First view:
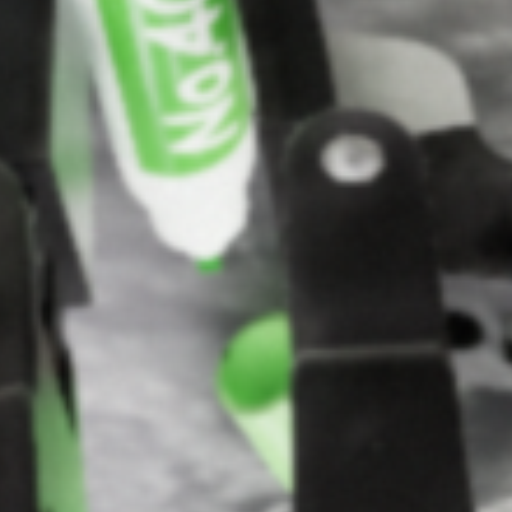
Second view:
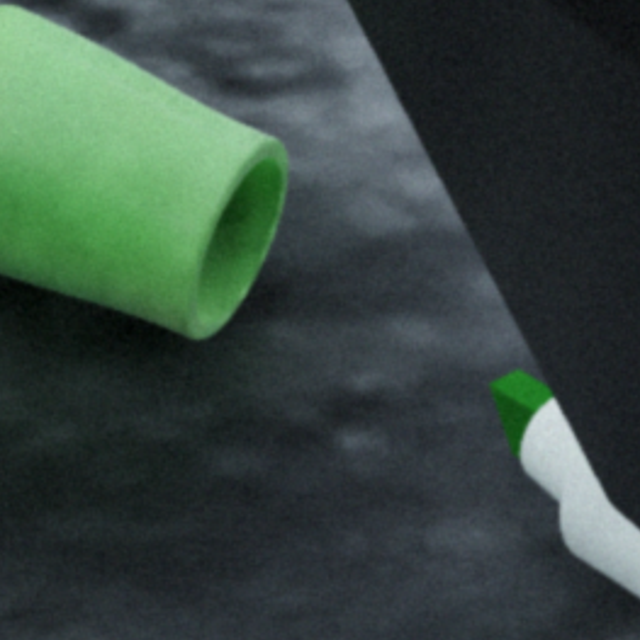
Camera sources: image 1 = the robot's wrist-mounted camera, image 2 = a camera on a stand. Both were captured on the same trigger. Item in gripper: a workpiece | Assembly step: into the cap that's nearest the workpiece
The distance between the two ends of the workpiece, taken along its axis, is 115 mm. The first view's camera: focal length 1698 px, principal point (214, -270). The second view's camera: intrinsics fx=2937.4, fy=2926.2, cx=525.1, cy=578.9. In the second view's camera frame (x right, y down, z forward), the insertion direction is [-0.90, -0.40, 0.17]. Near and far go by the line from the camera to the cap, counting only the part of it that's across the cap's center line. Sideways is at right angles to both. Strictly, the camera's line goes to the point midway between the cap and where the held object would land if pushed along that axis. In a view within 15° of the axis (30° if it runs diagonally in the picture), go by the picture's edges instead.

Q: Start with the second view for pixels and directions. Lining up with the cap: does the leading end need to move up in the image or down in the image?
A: Up
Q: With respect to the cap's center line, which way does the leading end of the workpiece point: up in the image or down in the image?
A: Up
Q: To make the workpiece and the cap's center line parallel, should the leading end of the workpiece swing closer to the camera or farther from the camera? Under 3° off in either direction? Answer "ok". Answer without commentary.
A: Closer
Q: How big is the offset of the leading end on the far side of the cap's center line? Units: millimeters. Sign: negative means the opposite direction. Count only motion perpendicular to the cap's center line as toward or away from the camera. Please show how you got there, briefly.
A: The second view: leading end at (503, 393), cap at (239, 241)
The first view: leading end at (209, 261), cap at (262, 363)
Let g be the gap along the axis, d the offset away from the second view's camera, and s the offset downward in the second view
s ≈ 2.5 mm
In the second view it looks 20.7 mm out along the axis: 0.95 g + 0.3 d = 20.7
In the first view it looks 13.6 mm out along the axis: 0.7 g + 0.68 d + 0.21 s = 13.6
Solving: g = 23.3 mm, d = -4.7 mm
Answer: -4.7
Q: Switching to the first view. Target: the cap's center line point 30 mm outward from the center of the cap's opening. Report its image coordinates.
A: (147, 238)
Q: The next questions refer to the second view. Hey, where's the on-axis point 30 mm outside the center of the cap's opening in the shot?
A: (617, 403)
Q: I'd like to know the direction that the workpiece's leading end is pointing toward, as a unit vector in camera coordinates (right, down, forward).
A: [-0.68, -0.45, 0.58]
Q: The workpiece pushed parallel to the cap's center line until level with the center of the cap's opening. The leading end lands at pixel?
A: (207, 265)
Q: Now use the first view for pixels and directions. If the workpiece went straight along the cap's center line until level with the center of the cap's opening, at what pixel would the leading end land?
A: (296, 358)
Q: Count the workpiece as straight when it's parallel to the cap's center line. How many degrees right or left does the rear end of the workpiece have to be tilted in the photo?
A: 14° left.
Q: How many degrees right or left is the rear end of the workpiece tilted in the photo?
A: 14° right.
